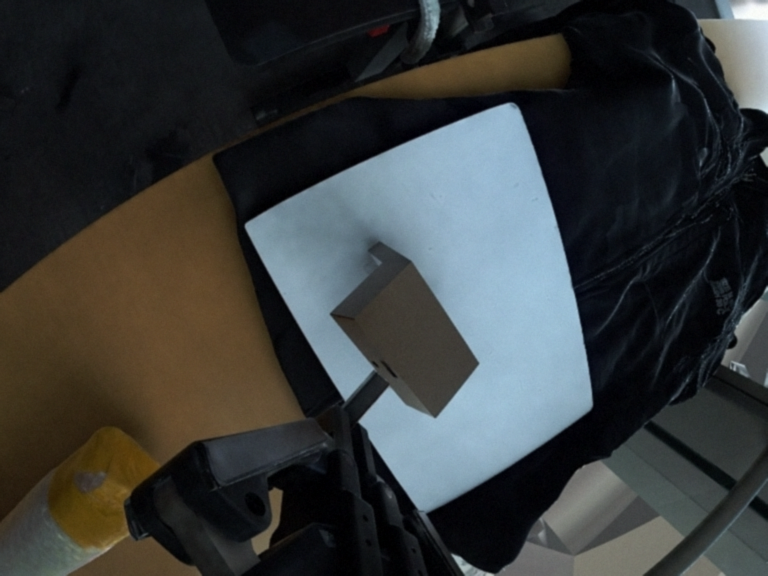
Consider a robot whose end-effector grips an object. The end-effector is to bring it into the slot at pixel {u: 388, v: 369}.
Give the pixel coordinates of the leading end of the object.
(382, 376)
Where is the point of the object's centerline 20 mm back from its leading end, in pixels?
(355, 407)
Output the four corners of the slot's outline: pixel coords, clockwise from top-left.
(378, 359), (384, 361), (398, 378), (392, 376)
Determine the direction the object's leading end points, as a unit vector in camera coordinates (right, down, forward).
[0.63, -0.67, 0.39]
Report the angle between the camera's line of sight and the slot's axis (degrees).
76°
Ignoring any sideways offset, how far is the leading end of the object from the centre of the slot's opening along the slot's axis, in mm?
5.8 mm
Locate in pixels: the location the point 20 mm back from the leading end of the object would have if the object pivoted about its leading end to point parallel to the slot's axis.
(354, 407)
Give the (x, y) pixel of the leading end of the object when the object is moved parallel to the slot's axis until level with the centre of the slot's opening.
(390, 367)
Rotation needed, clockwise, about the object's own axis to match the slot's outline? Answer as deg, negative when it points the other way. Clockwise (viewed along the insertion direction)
32
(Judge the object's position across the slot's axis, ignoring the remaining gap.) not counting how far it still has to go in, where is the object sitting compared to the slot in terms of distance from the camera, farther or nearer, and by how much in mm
nearer, 4.8 mm
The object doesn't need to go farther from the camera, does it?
Yes, it does.
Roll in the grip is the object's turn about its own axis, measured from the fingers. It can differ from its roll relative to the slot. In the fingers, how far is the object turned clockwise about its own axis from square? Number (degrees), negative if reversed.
-27
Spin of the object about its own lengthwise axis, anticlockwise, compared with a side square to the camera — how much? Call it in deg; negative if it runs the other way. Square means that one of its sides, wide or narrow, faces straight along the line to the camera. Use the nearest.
0
